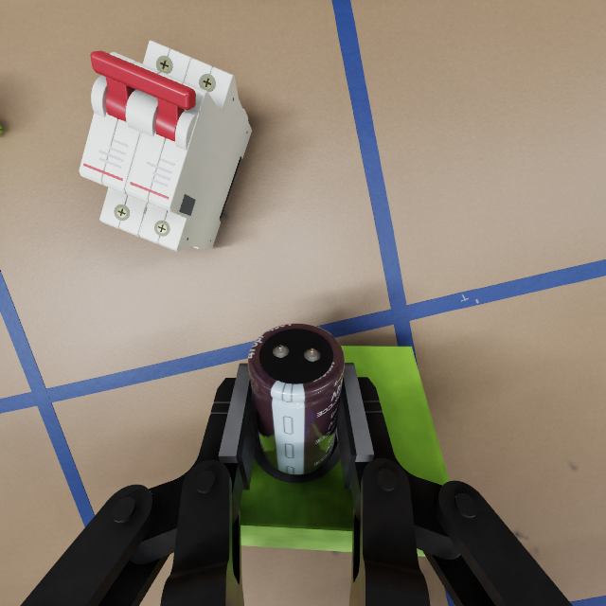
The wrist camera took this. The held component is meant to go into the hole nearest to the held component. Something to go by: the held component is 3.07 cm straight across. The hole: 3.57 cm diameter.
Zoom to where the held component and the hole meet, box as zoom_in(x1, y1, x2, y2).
zoom_in(160, 250, 420, 510)
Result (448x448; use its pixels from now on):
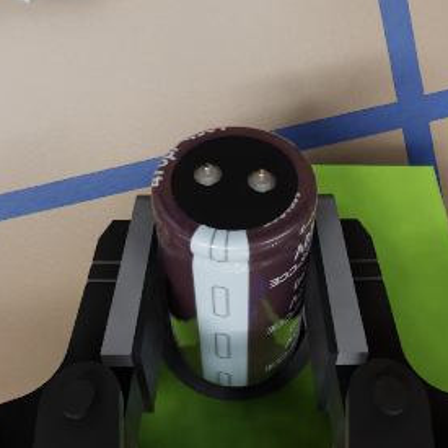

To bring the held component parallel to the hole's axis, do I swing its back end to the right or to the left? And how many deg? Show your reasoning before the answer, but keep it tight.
Leading end at [236, 321]
50 mm back along its center line: [234, 179]
If it were straight, that would be at [219, 196]
The difference has a component of 17.7 px to the right
At about 5.54 px/mm, that's 17.7 / 5.54 = 3.2 mm
Its back end leans asin(3.2 / 50) = 4° that way, so its leading end points to the left
Answer: 4 deg left

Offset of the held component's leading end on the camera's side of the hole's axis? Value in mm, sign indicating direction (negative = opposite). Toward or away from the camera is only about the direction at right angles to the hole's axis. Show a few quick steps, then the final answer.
Leading end at [236, 321], hole at [237, 306]
Gap along the axis ≈ 1.7 mm
Pushed straight in, it lands at [236, 324]
Its miss has a component of 18.4 px nearer to the camera
Scale that way ≈ 3.98 px/mm
Offset = 18.4 / 3.98 = 4.6 mm
Answer: 4.6

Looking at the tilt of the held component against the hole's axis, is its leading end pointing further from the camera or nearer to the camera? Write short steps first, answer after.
Leading end at [236, 321]
50 mm back along its center line: [234, 179]
If it were straight, that would be at [219, 196]
The difference has a component of 16.1 px further from the camera
At about 4.44 px/mm, that's 16.1 / 4.44 = 3.6 mm
Its back end leans asin(3.6 / 50) = 4° that way, so its leading end points nearer to the camera
Answer: nearer
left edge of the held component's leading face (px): [172, 330]
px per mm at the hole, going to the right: 4.0
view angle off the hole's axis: 26 deg
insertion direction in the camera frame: [0.05, 0.74, 0.67]
